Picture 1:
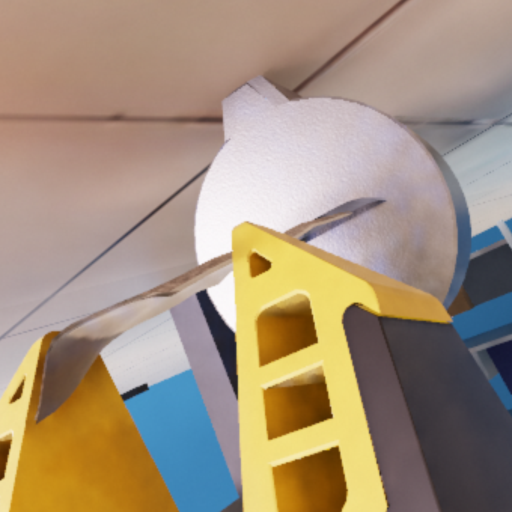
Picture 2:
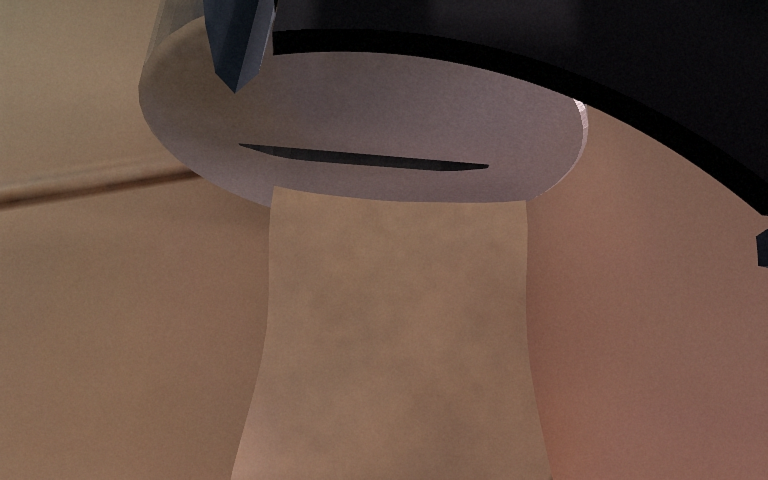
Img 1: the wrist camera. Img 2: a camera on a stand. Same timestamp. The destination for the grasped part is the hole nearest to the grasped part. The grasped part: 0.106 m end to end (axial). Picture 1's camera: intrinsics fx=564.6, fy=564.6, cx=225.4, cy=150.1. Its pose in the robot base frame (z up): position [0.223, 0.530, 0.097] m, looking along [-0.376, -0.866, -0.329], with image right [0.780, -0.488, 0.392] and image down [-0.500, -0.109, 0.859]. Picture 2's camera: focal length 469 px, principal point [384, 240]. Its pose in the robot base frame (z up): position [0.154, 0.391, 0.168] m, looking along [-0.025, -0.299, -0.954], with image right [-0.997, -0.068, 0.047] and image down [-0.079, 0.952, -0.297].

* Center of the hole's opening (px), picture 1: [309, 231]
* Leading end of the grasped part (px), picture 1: [279, 244]
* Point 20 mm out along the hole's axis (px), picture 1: [287, 232]
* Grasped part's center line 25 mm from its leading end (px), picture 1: [251, 258]
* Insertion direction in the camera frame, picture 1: [0.49, 0.11, 0.87]
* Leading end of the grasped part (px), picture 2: [400, 196]
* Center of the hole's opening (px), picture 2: [364, 159]
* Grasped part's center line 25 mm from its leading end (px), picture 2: [395, 300]
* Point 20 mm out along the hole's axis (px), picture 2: [357, 240]
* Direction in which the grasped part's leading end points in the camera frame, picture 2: [0.05, -0.90, 0.44]
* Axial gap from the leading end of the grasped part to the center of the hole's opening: 8.6 mm
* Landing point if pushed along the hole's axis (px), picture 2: [402, 162]
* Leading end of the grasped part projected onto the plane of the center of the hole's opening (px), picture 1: [289, 243]
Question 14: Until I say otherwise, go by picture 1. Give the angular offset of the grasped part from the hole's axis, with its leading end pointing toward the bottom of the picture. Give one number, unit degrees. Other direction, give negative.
-8
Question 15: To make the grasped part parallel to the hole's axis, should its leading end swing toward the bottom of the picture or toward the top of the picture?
Down
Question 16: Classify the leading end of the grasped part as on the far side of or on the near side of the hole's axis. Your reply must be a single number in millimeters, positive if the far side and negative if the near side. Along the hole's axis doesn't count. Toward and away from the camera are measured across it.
8.0
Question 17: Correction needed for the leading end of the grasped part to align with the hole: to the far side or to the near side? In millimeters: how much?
Near side, 8.0 mm
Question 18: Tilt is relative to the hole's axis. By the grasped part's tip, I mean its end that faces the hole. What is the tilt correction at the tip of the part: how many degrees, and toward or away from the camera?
3° toward the camera
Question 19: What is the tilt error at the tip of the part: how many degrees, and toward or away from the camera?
3° away from the camera
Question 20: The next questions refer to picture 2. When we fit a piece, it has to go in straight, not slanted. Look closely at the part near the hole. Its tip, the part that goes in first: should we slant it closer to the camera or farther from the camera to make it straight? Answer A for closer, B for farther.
A
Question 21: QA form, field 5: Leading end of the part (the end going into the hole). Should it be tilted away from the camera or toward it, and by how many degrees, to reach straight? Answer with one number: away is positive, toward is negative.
-8°
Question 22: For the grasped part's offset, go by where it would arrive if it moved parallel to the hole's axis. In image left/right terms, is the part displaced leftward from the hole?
No
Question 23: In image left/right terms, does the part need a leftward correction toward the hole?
Yes
